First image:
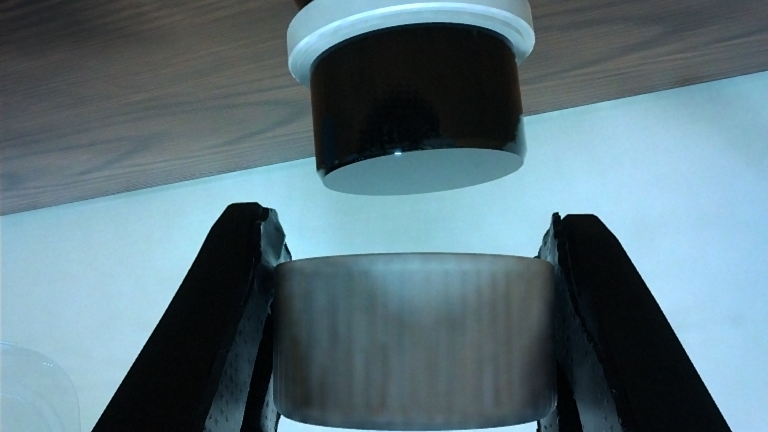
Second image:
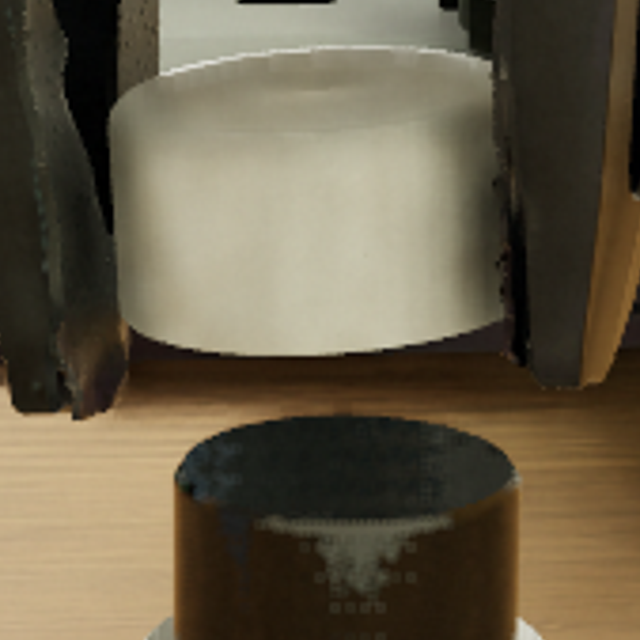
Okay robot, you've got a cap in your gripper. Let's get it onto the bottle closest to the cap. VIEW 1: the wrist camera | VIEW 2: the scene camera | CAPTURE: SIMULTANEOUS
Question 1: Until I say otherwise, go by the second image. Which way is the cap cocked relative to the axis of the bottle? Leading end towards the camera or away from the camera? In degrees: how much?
2° towards

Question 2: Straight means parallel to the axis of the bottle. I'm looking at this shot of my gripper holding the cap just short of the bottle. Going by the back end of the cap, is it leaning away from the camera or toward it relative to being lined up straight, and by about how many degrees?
Away from the camera, 2°

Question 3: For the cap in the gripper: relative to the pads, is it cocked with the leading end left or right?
Left

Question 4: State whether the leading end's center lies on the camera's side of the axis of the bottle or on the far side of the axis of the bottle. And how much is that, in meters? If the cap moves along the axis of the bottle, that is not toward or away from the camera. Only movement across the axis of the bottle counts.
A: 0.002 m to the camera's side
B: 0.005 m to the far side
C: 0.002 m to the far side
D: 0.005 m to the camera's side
B
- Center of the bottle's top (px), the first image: (422, 175)
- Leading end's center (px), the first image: (412, 267)
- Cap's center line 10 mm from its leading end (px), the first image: (413, 359)
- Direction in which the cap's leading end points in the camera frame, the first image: [-0.01, -0.99, 0.17]
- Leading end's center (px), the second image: (330, 297)
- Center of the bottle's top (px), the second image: (347, 465)
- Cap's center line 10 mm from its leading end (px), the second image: (320, 163)
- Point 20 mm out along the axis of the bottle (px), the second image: (351, 198)
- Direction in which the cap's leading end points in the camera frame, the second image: [0.05, 0.95, 0.31]
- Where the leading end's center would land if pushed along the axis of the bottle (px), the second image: (328, 444)
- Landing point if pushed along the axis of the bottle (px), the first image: (403, 168)

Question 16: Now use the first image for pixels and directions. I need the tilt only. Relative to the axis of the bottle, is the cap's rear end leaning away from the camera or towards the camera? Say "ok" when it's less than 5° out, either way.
ok

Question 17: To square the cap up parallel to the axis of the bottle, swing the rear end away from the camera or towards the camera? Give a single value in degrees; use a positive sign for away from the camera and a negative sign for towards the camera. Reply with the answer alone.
1

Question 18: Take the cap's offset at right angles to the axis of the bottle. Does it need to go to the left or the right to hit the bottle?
right

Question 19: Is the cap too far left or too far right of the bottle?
left
